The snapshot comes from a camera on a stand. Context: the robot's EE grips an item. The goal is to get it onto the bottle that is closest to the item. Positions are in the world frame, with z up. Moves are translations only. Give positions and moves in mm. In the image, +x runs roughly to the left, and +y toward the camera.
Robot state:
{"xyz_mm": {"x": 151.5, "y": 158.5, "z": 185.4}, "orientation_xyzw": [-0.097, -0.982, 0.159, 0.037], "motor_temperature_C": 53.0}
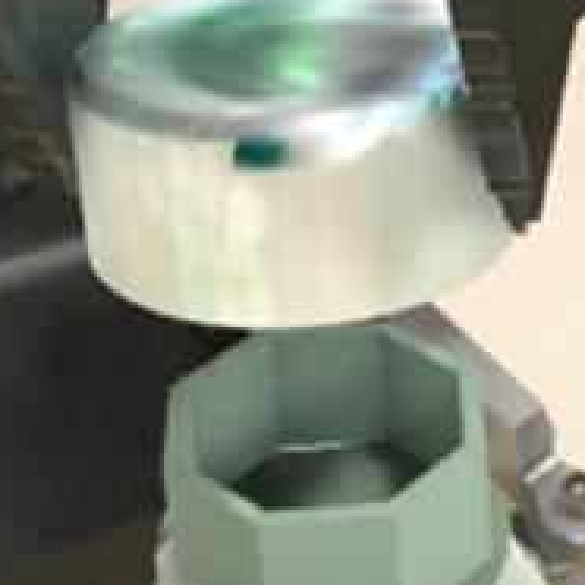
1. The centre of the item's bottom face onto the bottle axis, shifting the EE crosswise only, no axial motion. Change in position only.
{"x": -0.3, "y": 0.6, "z": 0.0}
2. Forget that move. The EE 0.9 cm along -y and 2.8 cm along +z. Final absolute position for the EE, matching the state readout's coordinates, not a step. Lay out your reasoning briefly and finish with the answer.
Now at {"x": 151.5, "y": 158.5, "z": 185.4}
Move by {"x": 0.0, "y": -9.0, "z": 28.0}
x: 151.5 + 0.0 = 151.5
y: 158.5 - 9.0 = 149.5
z: 185.4 + 28.0 = 213.4
=> {"x": 151.5, "y": 149.5, "z": 213.4}
